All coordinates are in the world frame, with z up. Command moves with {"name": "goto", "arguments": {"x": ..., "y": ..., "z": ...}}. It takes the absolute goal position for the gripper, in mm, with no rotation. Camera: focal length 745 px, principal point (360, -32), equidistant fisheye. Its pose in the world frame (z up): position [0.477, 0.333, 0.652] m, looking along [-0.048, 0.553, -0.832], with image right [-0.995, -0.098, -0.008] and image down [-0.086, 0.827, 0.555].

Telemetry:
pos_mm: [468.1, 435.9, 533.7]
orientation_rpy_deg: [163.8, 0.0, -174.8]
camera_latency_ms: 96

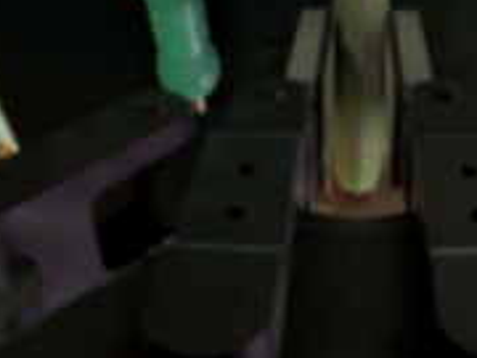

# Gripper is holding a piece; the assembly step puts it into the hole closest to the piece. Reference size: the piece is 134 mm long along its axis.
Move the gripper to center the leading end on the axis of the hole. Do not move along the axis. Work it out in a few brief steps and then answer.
Now at [468.1, 435.9, 533.7]
Move by [1.6, 0.2, -0.3]
x: 468.1 + 1.6 = 469.7
y: 435.9 + 0.2 = 436.1
z: 533.7 - 0.3 = 533.4
Final answer: {"name": "goto", "arguments": {"x": 469.7, "y": 436.1, "z": 533.4}}
